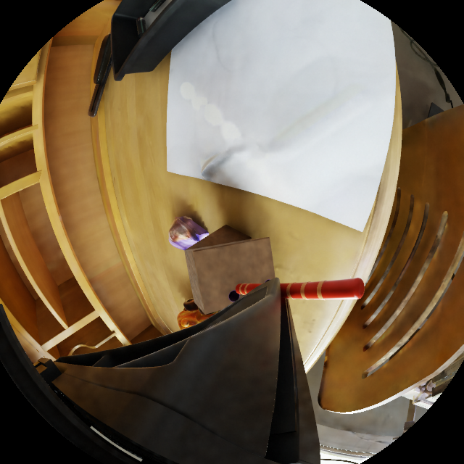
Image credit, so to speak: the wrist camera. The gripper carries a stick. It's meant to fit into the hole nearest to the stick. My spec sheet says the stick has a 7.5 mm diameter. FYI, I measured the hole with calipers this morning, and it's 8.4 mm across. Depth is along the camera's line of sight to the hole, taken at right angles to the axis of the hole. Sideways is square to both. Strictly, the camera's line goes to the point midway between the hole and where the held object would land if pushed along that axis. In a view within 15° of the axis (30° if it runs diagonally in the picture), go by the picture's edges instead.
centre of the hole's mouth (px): [234, 296]
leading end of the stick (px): [239, 288]
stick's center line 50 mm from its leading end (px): [290, 290]
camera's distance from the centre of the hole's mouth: 13.7 cm
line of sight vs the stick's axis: 28 degrees
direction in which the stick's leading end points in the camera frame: [-0.43, 0.24, 0.87]
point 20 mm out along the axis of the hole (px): [247, 302]
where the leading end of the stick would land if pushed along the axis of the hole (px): [233, 286]
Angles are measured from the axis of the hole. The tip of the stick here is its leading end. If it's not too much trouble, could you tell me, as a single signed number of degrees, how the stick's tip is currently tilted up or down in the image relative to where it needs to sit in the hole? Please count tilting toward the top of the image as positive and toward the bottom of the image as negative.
-9°
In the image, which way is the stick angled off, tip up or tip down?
Tip down
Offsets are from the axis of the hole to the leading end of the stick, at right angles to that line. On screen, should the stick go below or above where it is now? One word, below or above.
below
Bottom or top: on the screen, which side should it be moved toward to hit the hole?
bottom
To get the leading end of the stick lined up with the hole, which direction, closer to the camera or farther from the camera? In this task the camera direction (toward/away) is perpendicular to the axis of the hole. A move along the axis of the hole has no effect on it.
farther
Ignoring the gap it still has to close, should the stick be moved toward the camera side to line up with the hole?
No
